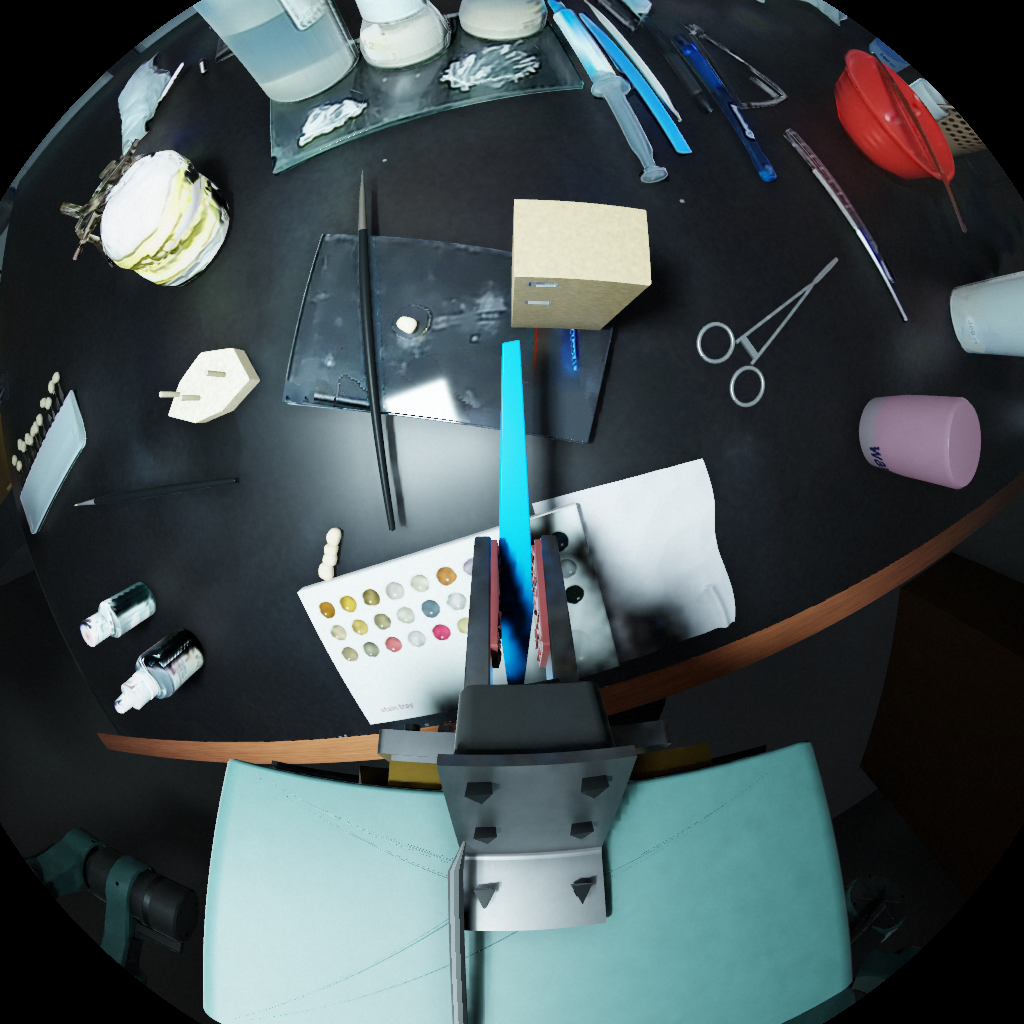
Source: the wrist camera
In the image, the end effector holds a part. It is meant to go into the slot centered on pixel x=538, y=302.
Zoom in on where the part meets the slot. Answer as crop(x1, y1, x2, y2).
crop(450, 270, 610, 430)
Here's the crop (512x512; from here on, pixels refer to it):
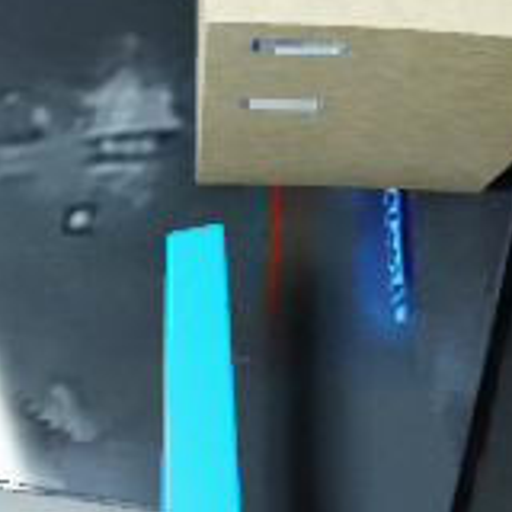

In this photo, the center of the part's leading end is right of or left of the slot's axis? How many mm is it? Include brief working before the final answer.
Leading end at (195, 226), slot at (282, 104)
Gap along the axis ≈ 13.3 mm
Pushed straight in, it lands at (195, 107)
Its miss has a component of 86.4 px left
Scale that way ≈ 9.48 px/mm
Offset = 86.4 / 9.48 = 9.1 mm
So: left, 9.1 mm

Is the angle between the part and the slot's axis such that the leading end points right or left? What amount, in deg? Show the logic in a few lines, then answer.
Leading end at (195, 226)
20 mm back along its center line: (199, 410)
If it were straight, that would be at (195, 410)
The difference has a component of 4.1 px right
At about 9.5 px/mm, that's 4.1 / 9.5 = 0.4 mm
Its back end leans asin(0.4 / 20) = 1° that way, so its leading end points left
So: left, 1°

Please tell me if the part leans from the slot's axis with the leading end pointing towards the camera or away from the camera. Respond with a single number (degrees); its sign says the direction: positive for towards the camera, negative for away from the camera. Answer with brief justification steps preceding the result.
If it were straight, the part would be seen about 79° from end-on
It's seen about 79° from end-on
Its back end leans 79 - 79 = 0°
So: 0
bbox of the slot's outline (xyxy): [242, 98, 322, 110]
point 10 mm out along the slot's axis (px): (282, 193)
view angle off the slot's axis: 74°
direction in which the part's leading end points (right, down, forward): [-0.02, -0.98, -0.22]
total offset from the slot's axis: 9.2 mm
